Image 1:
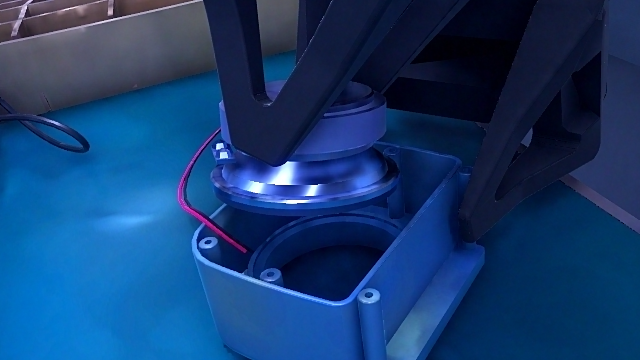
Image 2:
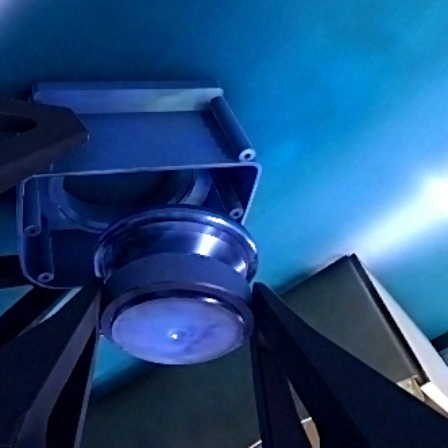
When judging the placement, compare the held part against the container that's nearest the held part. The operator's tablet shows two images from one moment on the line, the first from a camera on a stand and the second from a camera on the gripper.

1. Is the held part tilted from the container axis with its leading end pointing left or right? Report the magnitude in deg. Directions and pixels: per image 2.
right, 13°

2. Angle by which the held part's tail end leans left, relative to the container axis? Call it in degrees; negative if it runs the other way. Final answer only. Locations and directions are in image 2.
13

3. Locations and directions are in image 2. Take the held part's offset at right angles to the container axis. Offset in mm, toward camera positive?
-1.9 mm

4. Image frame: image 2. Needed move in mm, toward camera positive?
1.9 mm
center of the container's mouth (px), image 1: (324, 201)
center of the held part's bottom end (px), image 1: (305, 181)
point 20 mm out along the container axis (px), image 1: (316, 144)
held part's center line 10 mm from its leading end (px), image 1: (304, 147)
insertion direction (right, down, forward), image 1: [0.12, 0.85, 0.51]
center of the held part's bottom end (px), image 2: (174, 257)
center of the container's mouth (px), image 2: (137, 231)
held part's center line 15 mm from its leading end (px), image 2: (175, 299)
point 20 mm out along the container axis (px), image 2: (150, 281)
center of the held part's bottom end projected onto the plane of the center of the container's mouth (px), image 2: (164, 227)
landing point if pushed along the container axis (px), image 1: (311, 219)
